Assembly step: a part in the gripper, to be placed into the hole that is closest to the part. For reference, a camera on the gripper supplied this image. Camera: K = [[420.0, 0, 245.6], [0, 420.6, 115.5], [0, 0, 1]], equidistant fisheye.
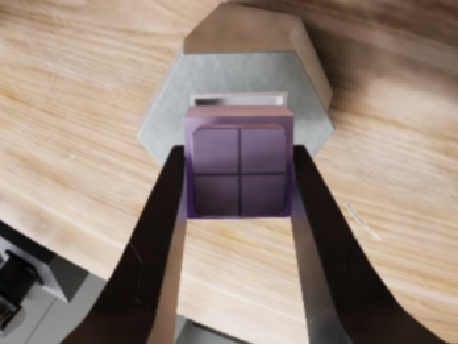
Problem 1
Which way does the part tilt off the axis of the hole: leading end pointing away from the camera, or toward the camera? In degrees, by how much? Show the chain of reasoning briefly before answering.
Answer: If it were straight, the part would be seen about 37° from end-on
It's seen about 15° from end-on
Its tail end leans 37 - 15 = 22° toward the camera, so its leading end points away from the camera
Final answer: 22° away

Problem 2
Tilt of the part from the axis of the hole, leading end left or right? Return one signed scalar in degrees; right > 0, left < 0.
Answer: 0

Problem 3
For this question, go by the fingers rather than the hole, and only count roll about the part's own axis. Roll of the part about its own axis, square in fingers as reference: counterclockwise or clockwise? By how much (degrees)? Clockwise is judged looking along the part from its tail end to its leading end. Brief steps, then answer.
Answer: Across its leading end, its midline runs from (189, 152) to (283, 151)
Square in the fingers, that would run from (189, 152) to (283, 151)
So it's rolled about 0°
Final answer: 0°

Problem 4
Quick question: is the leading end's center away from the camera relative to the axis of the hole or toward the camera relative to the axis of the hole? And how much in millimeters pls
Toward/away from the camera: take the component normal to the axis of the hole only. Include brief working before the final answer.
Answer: Leading end at (237, 152), hole at (238, 134)
Gap along the axis ≈ 28.0 mm
Pushed straight in, it lands at (230, 109)
Its miss has a component of 25.6 px toward the camera
Scale that way ≈ 2.12 px/mm
Offset = 25.6 / 2.12 = 12.1 mm
Final answer: 12.1 mm toward

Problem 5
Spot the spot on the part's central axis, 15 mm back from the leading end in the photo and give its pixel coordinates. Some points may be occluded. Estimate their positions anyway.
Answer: (238, 165)

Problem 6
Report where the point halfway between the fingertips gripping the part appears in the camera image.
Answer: (233, 152)

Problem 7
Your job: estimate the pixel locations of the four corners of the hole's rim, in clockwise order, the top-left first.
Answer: (194, 98), (282, 95), (277, 165), (197, 169)

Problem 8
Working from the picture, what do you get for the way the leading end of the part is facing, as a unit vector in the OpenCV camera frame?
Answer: [-0.05, -0.18, 0.98]

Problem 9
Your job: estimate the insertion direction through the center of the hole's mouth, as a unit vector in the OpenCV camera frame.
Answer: [-0.12, -0.52, 0.85]

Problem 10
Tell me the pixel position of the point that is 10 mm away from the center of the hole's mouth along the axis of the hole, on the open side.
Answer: (241, 148)

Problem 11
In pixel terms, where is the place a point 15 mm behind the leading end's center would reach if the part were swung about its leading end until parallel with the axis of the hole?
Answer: (241, 180)

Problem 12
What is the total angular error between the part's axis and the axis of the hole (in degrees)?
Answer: 21
